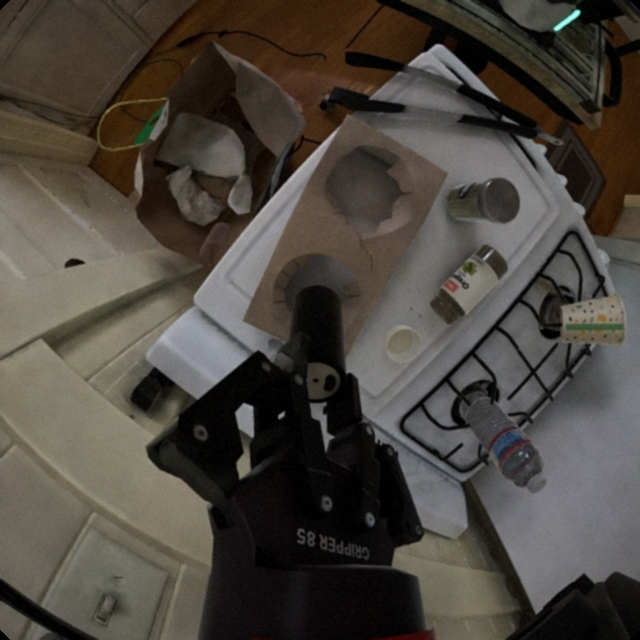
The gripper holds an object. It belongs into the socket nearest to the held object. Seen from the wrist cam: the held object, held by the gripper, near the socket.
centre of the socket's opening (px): [317, 297]
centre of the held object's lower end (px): [317, 306]
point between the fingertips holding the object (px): [318, 363]
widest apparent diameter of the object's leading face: 49 px
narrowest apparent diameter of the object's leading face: 43 px
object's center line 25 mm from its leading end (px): [316, 322]
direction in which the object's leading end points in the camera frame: [0.01, -0.52, 0.86]
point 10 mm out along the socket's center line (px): [317, 300]
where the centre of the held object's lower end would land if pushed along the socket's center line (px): [317, 299]
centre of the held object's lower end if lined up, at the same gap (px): [317, 305]
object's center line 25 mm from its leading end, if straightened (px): [317, 315]
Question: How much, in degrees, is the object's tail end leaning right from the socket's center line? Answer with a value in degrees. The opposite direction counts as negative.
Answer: -2
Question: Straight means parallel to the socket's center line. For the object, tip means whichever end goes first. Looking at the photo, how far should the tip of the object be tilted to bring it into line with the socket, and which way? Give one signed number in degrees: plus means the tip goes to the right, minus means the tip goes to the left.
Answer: -2°
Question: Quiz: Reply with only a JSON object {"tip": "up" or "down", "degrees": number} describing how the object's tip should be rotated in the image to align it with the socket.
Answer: {"tip": "down", "degrees": 13}
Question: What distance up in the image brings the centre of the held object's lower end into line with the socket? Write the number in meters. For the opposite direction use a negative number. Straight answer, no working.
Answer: 0.0011
